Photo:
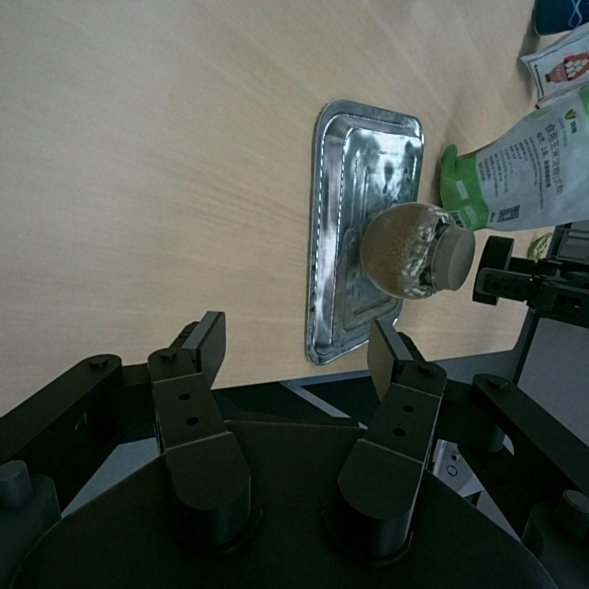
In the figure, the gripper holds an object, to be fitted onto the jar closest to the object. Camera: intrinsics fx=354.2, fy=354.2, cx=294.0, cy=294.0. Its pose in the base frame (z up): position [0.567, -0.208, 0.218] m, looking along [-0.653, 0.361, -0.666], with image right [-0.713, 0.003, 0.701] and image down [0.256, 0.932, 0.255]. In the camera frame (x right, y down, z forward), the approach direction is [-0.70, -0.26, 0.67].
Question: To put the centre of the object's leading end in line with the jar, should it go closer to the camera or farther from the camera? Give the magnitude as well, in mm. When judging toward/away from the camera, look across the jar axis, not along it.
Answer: Unclear from this view: probably between 43 mm closer and 32 mm closer. I'd look again from closer, or from another side.

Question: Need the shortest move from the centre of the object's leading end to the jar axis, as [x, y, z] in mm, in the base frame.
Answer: [32.0, -12.6, 0.0]

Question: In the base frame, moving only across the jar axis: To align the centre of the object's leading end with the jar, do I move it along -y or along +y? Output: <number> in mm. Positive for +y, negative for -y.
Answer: -13

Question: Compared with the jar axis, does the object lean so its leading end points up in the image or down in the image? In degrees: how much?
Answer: down, 1 degree

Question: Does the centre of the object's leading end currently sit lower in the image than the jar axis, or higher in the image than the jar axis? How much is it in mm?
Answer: lower, 4 mm

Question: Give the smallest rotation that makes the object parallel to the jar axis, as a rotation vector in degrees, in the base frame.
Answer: [2, 10, 0]

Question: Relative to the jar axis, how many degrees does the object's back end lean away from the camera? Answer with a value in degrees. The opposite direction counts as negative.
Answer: 10

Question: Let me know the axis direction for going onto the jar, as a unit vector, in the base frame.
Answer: [0.00, 0.00, -1.00]

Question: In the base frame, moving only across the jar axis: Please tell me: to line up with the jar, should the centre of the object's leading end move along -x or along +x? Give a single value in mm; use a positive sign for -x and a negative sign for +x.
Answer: -32

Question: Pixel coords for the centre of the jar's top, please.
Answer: (462, 260)

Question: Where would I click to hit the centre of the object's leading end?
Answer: (481, 268)

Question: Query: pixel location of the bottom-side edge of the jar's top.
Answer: (454, 291)

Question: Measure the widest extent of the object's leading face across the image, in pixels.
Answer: 68 px

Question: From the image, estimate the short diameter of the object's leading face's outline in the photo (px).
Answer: 7 px

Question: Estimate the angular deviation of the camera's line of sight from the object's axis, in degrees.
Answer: 84 degrees

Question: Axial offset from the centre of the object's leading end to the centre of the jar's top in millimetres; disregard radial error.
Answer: 7 mm

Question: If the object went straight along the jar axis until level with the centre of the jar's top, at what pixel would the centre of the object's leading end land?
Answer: (473, 267)
